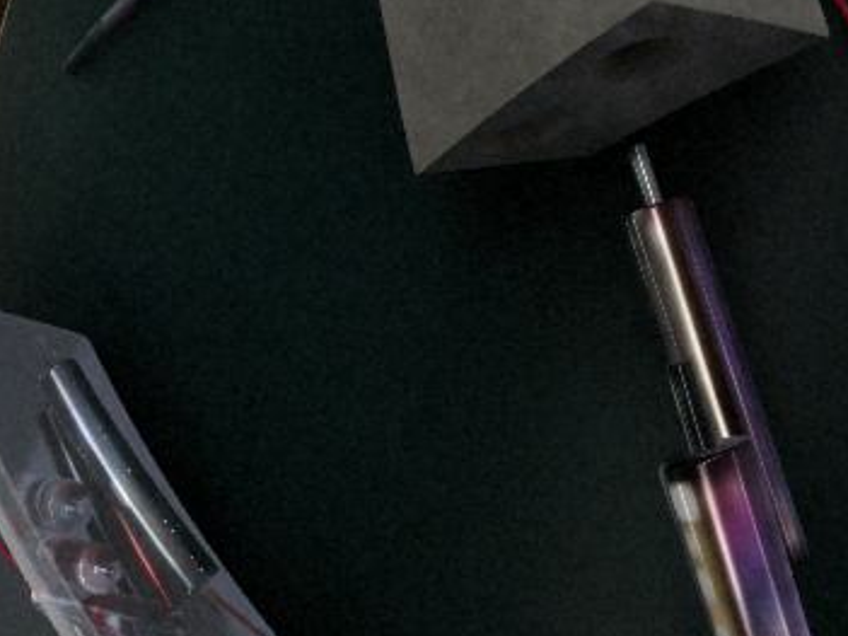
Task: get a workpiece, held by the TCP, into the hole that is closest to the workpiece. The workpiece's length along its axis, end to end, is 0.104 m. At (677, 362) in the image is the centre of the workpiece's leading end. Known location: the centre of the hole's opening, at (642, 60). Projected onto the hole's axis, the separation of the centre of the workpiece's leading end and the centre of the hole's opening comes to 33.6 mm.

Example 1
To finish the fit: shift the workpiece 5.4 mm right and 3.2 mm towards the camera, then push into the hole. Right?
No. Swing the workpiece's tail end 4° away from the camera, pivoting on its leading end. Then make that move, and slide it straight in.
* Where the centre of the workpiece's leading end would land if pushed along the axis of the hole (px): (598, 82)
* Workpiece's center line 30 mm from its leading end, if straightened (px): (750, 598)
